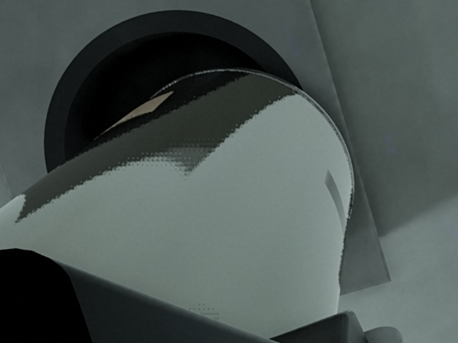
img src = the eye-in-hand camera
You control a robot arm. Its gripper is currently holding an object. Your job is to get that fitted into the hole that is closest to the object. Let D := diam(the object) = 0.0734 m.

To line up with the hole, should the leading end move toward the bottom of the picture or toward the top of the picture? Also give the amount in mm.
Up, 9.2 mm
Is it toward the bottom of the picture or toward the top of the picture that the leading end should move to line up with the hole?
Up
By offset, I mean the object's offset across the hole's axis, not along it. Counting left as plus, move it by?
18.4 mm
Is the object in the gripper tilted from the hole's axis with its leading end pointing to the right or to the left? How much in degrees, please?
Right, 10°
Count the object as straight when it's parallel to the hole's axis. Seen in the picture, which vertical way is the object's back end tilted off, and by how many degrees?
Down, 10°
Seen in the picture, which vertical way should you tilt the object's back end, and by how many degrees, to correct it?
Up, 10°
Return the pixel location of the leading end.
[233, 184]
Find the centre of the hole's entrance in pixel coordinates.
[178, 148]
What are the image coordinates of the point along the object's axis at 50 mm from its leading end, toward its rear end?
[189, 257]
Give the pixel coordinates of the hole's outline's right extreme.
[294, 149]
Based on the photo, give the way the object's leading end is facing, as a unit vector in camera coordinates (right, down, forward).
[0.21, -0.31, 0.93]
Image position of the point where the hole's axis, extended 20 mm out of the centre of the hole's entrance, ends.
[170, 158]
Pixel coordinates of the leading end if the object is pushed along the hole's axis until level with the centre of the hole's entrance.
[235, 177]
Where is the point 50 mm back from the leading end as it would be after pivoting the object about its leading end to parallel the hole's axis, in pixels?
[225, 225]
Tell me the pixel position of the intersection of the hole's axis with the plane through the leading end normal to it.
[174, 154]
